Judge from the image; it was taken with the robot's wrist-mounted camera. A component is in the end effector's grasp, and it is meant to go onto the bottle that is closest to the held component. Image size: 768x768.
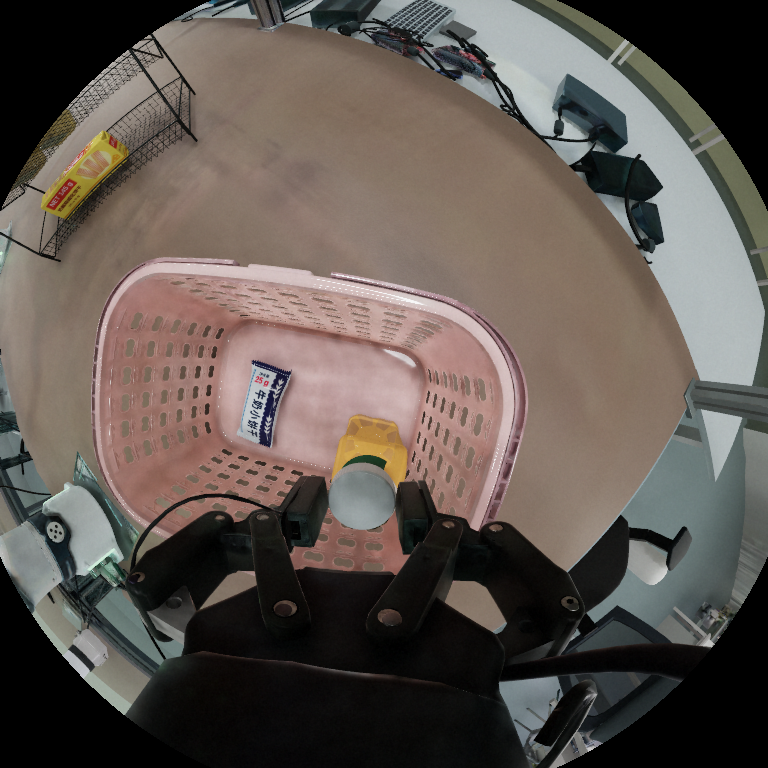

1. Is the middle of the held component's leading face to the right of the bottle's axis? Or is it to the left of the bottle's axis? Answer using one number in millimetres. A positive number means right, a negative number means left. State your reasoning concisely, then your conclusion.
Leading end at (362, 492), bottle at (366, 508)
Gap along the axis ≈ 3.2 mm
Pushed straight on, it lands at (362, 490)
Its miss has a component of 4.9 px left
Scale that way ≈ 1.64 px/mm
Offset = 4.9 / 1.64 = 3.0 mm
Answer: -3.0
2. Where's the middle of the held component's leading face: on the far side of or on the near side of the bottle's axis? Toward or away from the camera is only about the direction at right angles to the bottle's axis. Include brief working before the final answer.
Leading end at (362, 492), bottle at (366, 508)
Gap along the axis ≈ 3.2 mm
Pushed straight on, it lands at (362, 490)
Its miss has a component of 17.2 px to the near side
Scale that way ≈ 1.42 px/mm
Offset = 17.2 / 1.42 = 12.1 mm
Answer: Near side
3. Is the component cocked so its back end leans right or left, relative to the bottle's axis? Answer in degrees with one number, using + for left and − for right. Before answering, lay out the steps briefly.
Leading end at (362, 492)
10 mm back along its center line: (361, 500)
If it were straight, that would be at (361, 500)
The difference has a component of 0.2 px left
At about 1.79 px/mm, that's 0.2 / 1.79 = 0.1 mm
Its back end leans asin(0.1 / 10) = 1° that way, so its leading end points right
Answer: 1
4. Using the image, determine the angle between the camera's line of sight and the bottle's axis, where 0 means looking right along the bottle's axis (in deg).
29 degrees
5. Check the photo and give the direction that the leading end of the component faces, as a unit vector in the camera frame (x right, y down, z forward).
[-0.02, -0.05, 1.00]
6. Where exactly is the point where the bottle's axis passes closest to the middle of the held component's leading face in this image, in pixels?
(365, 510)
